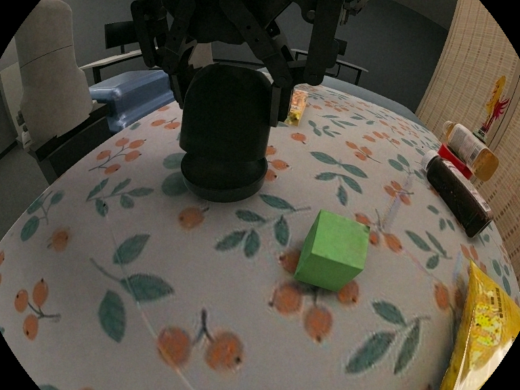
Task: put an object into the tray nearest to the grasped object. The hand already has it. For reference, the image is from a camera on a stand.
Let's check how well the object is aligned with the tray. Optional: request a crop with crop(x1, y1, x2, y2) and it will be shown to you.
crop(140, 40, 320, 220)
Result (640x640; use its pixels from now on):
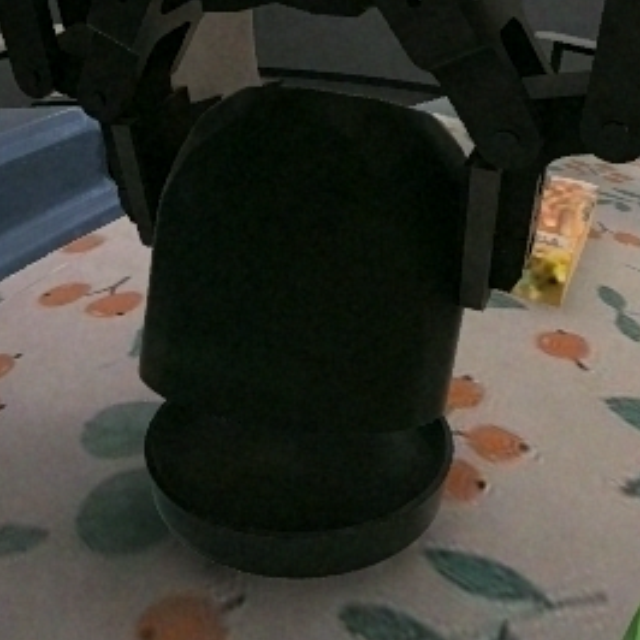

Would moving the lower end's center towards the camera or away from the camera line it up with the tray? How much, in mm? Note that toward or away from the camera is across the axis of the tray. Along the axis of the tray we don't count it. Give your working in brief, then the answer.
Lower end at (294, 376), tray at (299, 430)
Gap along the axis ≈ 19.5 mm
Pushed straight in, it lands at (293, 439)
Its miss has a component of 9.1 px towards the camera
Scale that way ≈ 2.19 px/mm
Offset = 9.1 / 2.19 = 4.2 mm
Final answer: away, 4.2 mm

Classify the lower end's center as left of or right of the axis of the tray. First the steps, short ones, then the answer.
Lower end at (294, 376), tray at (299, 430)
Gap along the axis ≈ 19.5 mm
Pushed straight in, it lands at (293, 439)
Its miss has a component of 6.1 px left
Scale that way ≈ 3.74 px/mm
Offset = 6.1 / 3.74 = 1.6 mm
Final answer: left

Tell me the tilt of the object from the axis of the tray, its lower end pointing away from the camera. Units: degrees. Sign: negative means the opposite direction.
-15

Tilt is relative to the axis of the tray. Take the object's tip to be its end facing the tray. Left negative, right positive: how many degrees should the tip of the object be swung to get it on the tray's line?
6°
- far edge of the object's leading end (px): (291, 339)
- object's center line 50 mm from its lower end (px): (325, 175)
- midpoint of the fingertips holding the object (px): (316, 257)
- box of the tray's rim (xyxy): [153, 357, 444, 531]
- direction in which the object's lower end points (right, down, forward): [-0.19, 0.86, 0.47]
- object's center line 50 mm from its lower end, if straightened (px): (301, 181)
